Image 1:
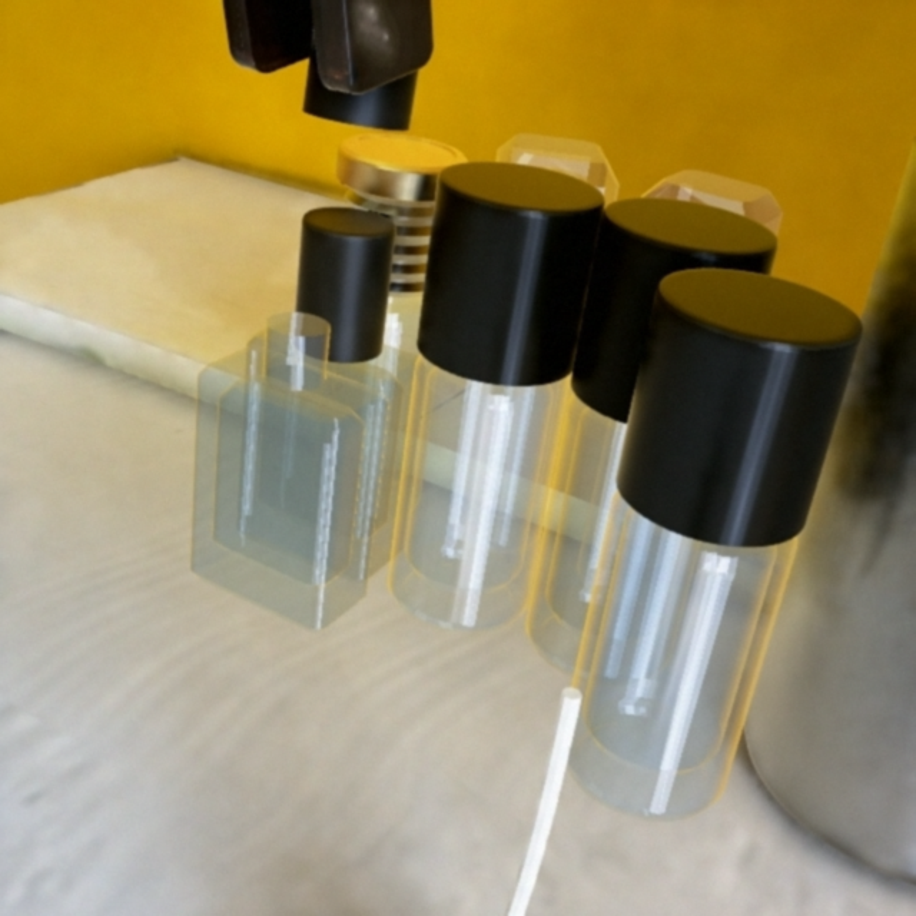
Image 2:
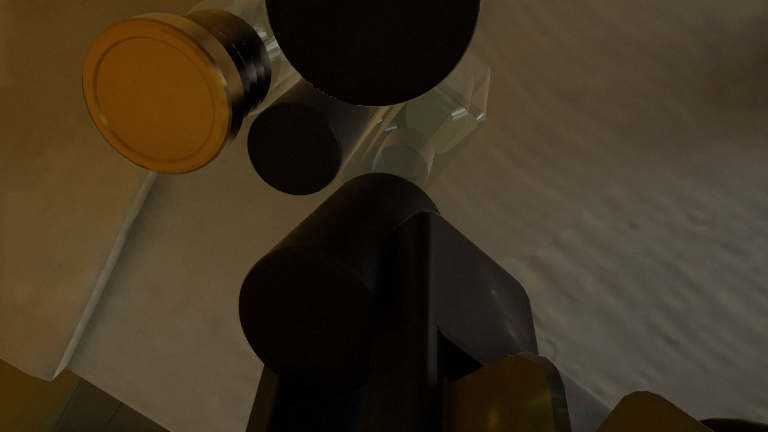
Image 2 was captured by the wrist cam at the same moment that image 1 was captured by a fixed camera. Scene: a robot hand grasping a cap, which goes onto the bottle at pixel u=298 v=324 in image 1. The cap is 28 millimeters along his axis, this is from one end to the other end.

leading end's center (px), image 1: (356, 119)
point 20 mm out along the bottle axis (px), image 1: (306, 225)
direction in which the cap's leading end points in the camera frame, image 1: [-0.18, 0.93, 0.33]
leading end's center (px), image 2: (384, 232)
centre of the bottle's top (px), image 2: (399, 171)
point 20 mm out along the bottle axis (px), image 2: (383, 211)
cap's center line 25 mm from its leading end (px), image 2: (318, 316)
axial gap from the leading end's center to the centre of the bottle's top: 41.6 mm
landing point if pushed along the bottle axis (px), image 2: (419, 141)
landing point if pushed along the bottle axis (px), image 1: (336, 335)
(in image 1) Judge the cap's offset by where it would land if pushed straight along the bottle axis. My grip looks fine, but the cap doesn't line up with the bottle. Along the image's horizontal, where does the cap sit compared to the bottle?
To the right of it.
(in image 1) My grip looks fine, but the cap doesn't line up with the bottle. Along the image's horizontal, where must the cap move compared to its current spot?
To the left of it.
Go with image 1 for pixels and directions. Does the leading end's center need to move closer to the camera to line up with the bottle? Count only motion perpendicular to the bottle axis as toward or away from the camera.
no
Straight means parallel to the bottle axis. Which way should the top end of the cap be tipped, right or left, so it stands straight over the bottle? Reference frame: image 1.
It should be tipped left.
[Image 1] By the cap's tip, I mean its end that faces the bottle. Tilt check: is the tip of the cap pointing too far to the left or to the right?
left
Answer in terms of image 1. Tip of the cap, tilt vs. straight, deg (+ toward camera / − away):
8°
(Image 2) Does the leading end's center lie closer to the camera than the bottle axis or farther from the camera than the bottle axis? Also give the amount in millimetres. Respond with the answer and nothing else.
closer, 8.2 mm
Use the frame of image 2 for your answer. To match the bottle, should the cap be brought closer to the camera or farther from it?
Farther
